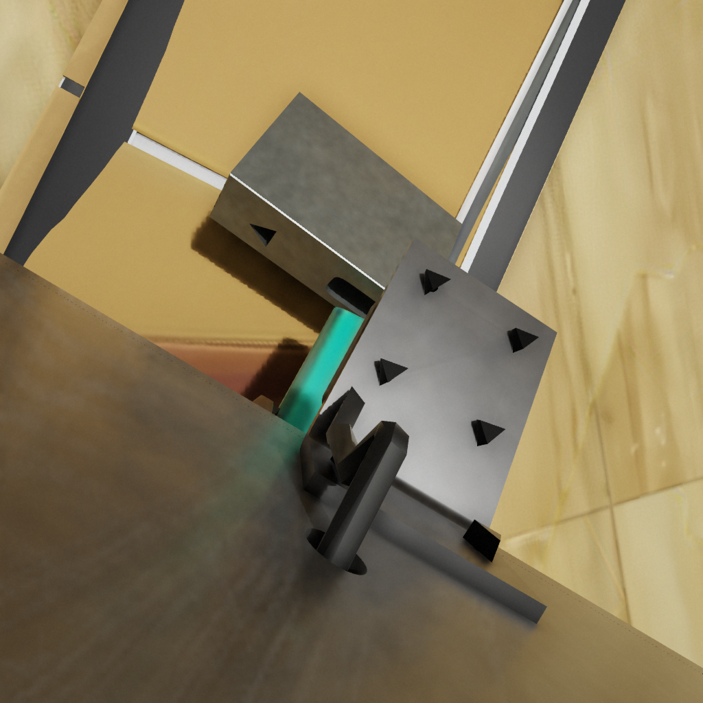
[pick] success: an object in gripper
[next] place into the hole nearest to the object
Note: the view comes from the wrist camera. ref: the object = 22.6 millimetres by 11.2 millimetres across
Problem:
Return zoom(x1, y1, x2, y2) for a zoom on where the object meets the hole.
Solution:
zoom(250, 270, 480, 500)
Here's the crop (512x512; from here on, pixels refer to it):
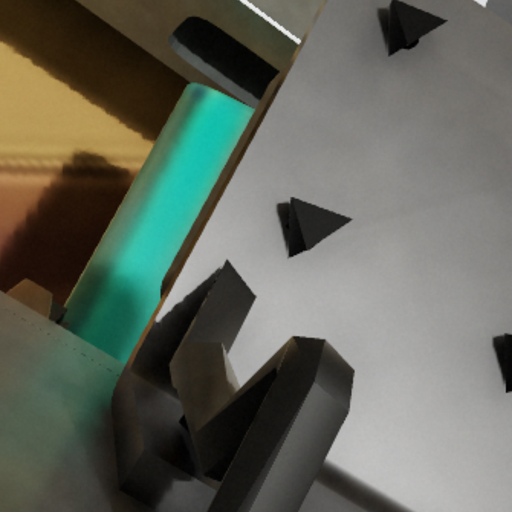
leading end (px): [248, 121]
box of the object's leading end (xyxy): [180, 70, 319, 168]
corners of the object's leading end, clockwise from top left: [197, 70], [319, 134], [297, 168], [180, 107]
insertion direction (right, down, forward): [0.37, -0.75, 0.55]
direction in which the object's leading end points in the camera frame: [0.37, -0.74, 0.56]
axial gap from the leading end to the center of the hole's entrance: 9.6 mm
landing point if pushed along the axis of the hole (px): [269, 78]
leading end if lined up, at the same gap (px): [213, 110]
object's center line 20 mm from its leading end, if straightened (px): [201, 217]

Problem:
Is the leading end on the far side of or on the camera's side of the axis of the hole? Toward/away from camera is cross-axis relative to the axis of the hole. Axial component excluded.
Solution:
camera's side

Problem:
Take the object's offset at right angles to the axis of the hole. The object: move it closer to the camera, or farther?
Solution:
Farther

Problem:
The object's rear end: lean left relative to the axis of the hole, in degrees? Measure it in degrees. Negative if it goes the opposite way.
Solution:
+1

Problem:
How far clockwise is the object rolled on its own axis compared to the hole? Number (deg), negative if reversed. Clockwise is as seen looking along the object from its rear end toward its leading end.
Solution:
-14

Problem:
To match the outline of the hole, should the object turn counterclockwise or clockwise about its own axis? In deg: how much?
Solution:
14° clockwise

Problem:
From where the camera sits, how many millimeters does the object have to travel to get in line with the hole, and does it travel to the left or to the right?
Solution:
5.7 mm, to the left

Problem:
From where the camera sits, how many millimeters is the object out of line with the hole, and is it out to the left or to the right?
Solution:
5.7 mm, to the right

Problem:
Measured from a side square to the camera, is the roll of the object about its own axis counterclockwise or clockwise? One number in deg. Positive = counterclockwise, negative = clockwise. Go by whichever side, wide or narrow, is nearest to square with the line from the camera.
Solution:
-1
